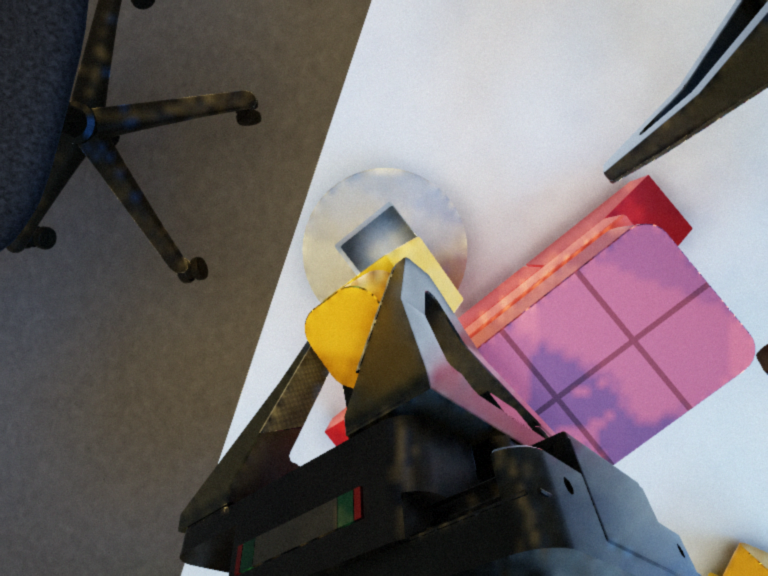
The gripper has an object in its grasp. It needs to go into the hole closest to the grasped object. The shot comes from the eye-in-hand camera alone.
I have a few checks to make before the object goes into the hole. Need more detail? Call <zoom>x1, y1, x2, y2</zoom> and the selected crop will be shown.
<zoom>310, 180, 610, 480</zoom>
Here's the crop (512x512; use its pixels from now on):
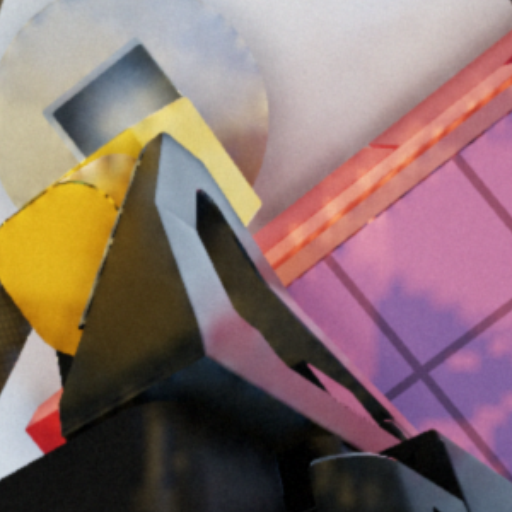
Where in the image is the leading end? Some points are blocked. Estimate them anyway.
x=173, y=184
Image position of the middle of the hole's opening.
x=125, y=122
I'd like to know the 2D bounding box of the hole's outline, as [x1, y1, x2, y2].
[40, 35, 212, 208]
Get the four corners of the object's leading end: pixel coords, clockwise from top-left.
x=88, y=165, x=185, y=94, x=264, y=204, x=161, y=268
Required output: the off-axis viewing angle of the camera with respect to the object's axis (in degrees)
23
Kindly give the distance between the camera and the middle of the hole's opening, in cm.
21.1 cm
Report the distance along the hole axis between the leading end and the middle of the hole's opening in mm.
Can't tell exactly from nearly end-on: probably 5 to 27 mm. A look from the side would settle it.
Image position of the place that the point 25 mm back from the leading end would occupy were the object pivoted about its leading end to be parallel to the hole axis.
x=170, y=191
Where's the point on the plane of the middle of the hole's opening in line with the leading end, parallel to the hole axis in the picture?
x=175, y=180
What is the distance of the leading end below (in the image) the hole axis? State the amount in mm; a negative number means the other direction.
+14.9
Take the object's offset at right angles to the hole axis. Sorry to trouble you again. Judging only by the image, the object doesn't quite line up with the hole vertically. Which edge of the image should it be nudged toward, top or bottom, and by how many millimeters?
Top, 14.9 mm
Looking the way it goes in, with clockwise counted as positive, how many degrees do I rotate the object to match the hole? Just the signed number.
-3
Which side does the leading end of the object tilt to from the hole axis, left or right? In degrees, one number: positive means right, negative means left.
+16
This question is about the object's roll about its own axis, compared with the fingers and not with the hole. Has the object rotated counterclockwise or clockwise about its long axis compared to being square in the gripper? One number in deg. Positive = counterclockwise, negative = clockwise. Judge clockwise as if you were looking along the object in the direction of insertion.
-1
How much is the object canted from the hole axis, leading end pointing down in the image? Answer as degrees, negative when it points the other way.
-12
